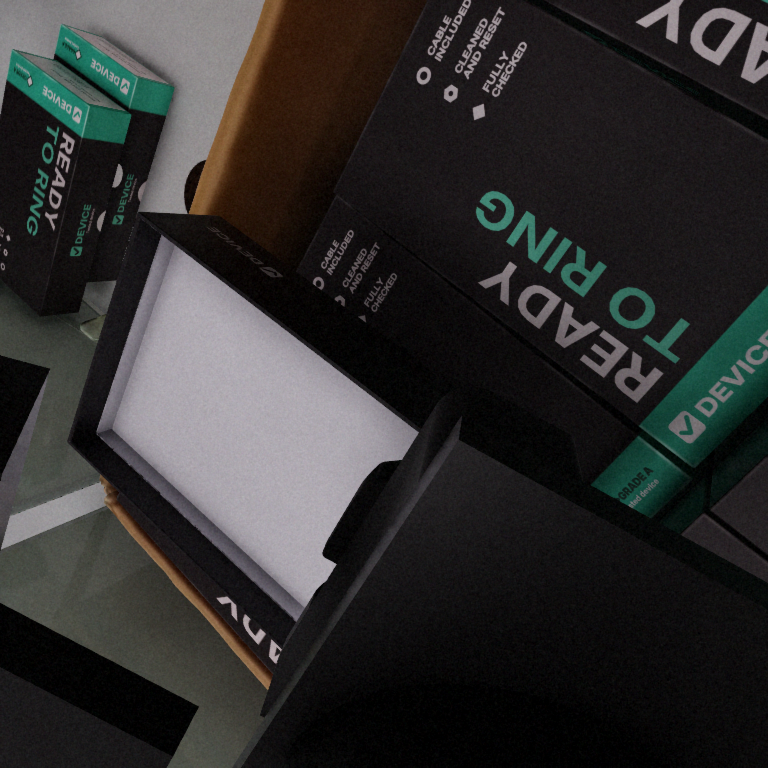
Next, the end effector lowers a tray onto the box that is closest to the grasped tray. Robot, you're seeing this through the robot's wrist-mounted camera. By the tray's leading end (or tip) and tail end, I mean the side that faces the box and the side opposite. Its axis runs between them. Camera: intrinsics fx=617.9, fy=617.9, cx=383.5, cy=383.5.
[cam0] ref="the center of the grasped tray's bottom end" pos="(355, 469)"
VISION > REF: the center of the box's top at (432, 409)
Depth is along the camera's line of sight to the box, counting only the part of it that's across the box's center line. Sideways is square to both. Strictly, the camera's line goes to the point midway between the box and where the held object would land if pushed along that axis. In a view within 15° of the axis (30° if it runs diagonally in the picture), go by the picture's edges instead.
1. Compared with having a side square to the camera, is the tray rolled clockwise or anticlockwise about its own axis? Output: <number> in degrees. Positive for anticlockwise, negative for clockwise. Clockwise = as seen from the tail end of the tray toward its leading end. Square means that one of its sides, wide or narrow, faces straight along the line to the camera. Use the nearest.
+22
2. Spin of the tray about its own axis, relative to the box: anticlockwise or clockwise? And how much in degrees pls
anticlockwise, 4°
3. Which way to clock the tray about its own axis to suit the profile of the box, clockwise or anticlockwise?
clockwise
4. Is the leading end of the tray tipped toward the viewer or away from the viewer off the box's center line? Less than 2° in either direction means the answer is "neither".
neither
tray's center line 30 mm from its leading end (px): (309, 499)
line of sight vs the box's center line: 28°
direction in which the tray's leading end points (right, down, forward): [0.46, -0.20, 0.87]
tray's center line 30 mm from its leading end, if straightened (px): (307, 498)
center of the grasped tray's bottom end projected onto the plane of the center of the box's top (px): (436, 420)
